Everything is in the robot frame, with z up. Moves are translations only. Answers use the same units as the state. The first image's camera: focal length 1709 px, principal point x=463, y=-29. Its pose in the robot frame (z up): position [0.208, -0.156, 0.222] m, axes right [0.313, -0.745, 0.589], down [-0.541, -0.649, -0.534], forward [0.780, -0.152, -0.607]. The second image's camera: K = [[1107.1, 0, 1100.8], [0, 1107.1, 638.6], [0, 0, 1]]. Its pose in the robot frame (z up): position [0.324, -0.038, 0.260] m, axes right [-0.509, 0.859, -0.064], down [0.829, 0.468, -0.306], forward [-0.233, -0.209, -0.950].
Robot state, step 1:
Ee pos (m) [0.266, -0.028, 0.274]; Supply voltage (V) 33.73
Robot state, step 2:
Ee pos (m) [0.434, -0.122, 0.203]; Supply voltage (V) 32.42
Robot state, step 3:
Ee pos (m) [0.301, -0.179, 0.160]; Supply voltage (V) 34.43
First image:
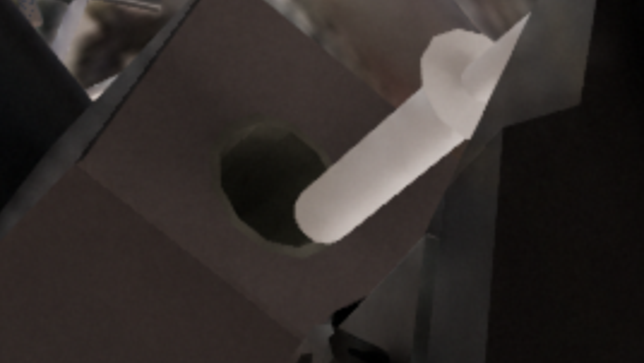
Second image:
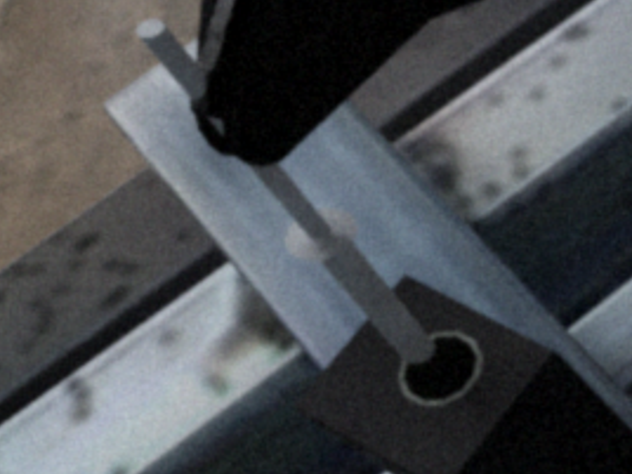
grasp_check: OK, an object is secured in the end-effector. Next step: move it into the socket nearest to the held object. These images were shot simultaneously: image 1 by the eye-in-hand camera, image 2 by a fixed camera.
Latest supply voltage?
34.43 V
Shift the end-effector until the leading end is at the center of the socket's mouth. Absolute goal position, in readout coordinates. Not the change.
[0.302, -0.175, 0.159]
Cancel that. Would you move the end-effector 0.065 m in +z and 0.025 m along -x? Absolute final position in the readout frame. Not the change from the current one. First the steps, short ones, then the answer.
Now at [0.301, -0.179, 0.160]
Move by [-0.025, 0.000, 0.065]
x: 0.301 - 0.025 = 0.276
y: -0.179 + 0.000 = -0.179
z: 0.160 + 0.065 = 0.225
Answer: [0.276, -0.179, 0.225]
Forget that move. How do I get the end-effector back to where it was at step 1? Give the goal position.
[0.266, -0.028, 0.274]
